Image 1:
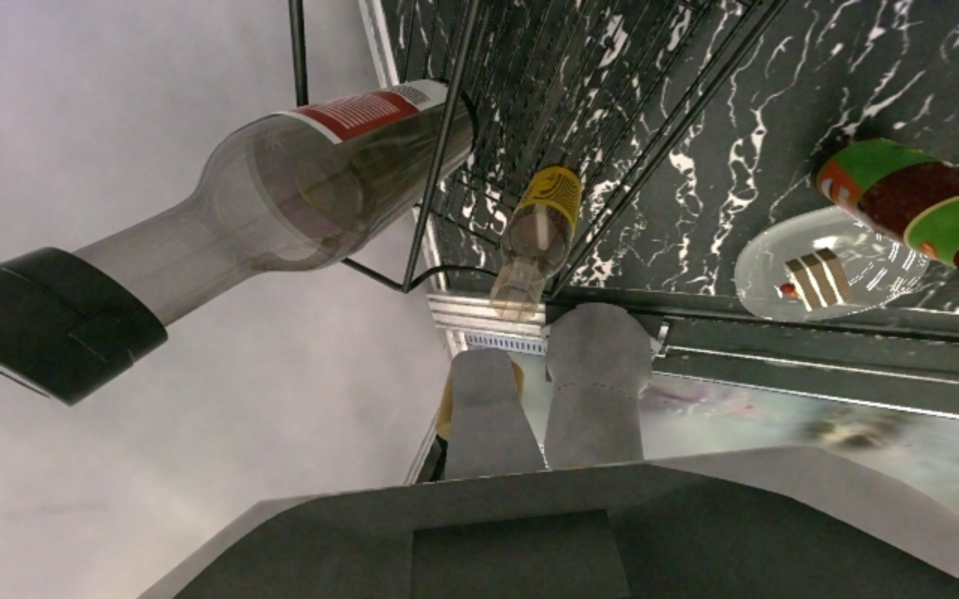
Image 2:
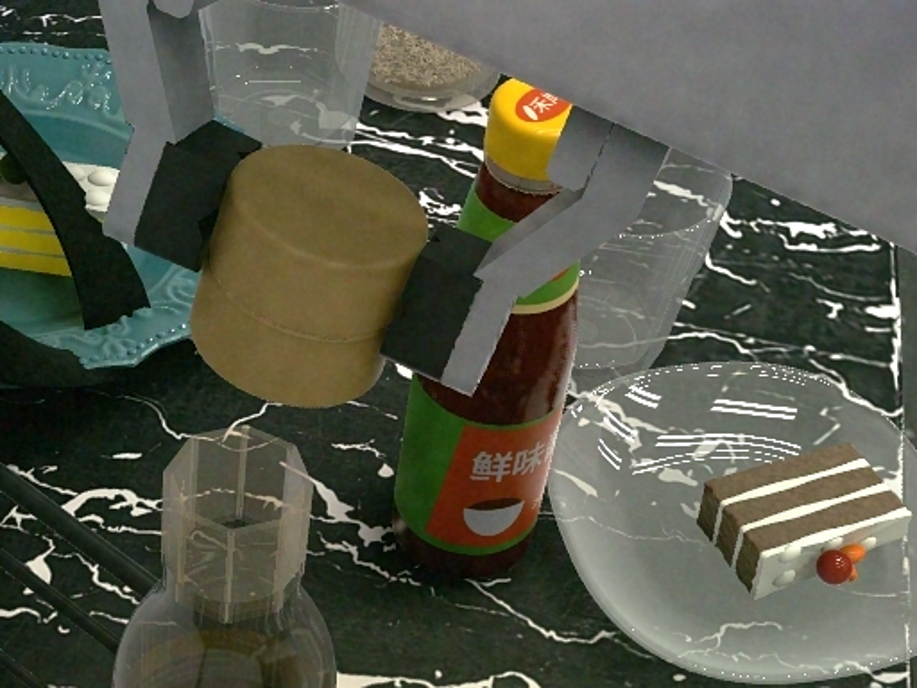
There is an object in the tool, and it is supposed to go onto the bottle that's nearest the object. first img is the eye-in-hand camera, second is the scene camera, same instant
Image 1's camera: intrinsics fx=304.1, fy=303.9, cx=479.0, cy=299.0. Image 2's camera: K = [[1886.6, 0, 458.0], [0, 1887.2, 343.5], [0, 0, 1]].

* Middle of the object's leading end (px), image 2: (286, 341)
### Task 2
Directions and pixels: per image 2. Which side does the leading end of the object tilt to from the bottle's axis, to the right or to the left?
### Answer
Left
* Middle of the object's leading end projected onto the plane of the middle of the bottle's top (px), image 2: (273, 497)
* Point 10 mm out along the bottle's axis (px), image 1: (507, 317)
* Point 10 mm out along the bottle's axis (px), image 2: (241, 436)
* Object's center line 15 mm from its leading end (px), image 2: (311, 263)
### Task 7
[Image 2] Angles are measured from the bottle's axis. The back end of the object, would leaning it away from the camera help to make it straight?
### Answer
No
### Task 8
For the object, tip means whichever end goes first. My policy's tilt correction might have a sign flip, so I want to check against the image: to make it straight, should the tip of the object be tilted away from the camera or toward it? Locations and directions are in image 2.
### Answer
The tip should be tilted away from the camera.
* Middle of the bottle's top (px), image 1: (513, 303)
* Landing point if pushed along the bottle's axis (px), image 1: (508, 313)
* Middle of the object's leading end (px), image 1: (487, 370)
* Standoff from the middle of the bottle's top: 35.1 mm
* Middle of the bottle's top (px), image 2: (238, 478)
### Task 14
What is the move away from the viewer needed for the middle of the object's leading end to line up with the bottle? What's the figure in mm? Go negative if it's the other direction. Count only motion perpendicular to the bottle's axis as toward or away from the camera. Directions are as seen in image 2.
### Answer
+3.5
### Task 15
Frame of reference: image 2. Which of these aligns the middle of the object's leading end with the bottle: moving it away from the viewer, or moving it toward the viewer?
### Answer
Away
